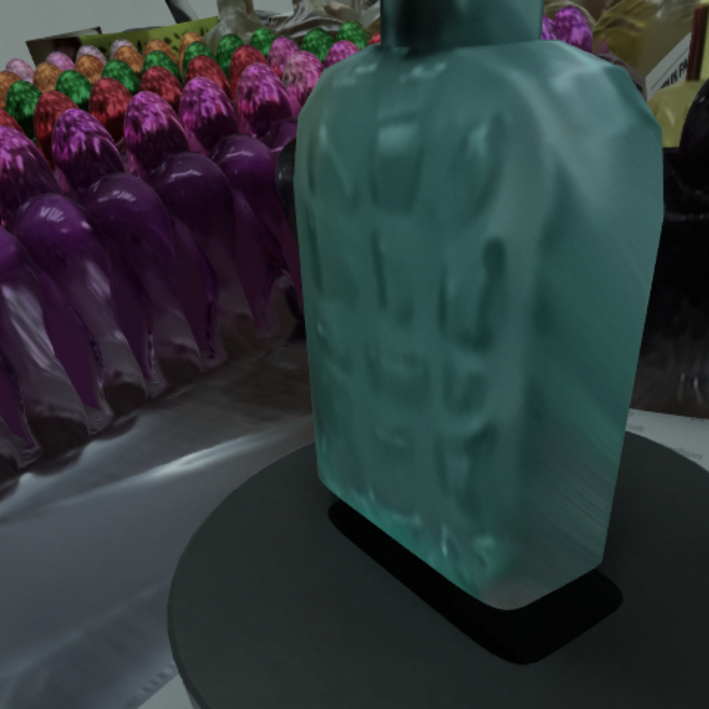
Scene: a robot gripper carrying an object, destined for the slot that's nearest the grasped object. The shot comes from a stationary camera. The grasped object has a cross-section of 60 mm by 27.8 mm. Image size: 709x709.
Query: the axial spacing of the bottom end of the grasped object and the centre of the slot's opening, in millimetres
3 mm
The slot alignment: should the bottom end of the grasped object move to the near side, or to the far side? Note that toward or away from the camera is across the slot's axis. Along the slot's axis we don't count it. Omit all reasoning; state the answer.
near side
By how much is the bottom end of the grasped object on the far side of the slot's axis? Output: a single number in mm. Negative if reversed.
6
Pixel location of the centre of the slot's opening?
(460, 549)
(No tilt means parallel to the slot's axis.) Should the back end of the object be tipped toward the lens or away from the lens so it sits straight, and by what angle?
Toward the lens, 3°
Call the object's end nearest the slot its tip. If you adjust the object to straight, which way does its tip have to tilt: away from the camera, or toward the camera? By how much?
Away from the camera, 3 degrees
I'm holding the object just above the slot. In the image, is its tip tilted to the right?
No
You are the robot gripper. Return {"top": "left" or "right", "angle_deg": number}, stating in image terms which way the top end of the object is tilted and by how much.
{"top": "right", "angle_deg": 4}
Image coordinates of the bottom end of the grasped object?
(446, 518)
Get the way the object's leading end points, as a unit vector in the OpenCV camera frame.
[0.04, 0.81, 0.58]
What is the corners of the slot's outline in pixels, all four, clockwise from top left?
(314, 511), (421, 460), (639, 595), (516, 677)
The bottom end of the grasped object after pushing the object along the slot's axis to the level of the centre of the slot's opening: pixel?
(447, 529)
